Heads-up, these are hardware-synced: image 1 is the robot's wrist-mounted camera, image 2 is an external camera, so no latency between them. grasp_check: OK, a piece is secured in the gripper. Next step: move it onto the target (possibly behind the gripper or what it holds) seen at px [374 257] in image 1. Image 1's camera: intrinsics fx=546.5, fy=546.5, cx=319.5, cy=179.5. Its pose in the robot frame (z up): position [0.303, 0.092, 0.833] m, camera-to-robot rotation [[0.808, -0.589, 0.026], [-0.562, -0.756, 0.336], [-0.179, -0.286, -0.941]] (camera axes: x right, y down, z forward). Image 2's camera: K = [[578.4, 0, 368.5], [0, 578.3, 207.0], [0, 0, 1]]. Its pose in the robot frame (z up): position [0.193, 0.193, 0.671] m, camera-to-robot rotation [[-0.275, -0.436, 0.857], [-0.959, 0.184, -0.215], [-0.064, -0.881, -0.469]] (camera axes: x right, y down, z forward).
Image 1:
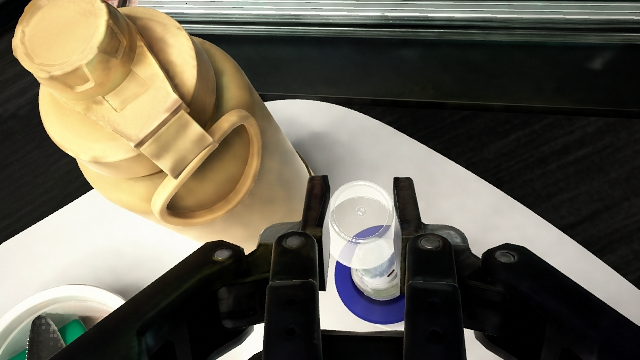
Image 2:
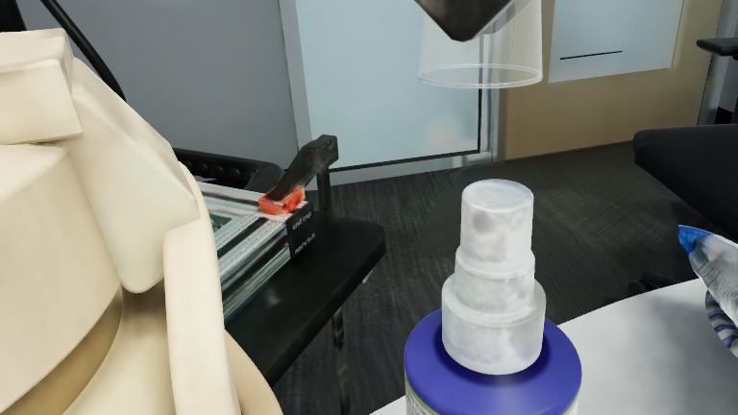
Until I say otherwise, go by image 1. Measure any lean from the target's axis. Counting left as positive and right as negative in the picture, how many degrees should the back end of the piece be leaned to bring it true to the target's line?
6°

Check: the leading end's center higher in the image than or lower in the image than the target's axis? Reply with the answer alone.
Higher

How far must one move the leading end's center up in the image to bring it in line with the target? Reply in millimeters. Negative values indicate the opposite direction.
-5.1
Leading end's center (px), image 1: [361, 231]
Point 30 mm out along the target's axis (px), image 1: [367, 245]
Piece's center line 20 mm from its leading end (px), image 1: [361, 220]
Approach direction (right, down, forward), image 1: [0.18, 0.29, 0.94]
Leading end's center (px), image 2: [478, 77]
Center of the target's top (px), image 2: [497, 193]
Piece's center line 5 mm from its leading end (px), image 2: [479, 54]
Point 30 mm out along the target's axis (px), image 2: [503, 73]
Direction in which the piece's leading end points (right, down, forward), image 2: [0.03, 0.92, 0.38]
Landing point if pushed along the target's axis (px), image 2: [475, 195]
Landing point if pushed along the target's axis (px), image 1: [368, 245]
